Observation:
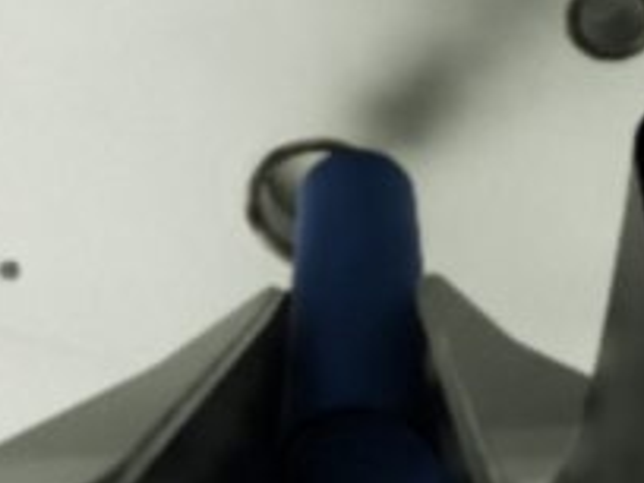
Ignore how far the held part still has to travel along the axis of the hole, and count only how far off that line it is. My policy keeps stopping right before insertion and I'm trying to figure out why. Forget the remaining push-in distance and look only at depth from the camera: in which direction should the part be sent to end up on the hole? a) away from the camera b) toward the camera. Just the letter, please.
a

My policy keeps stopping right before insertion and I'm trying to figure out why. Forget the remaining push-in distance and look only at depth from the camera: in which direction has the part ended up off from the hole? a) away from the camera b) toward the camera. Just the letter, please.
b

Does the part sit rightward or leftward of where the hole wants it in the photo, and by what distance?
Rightward, 5.2 mm
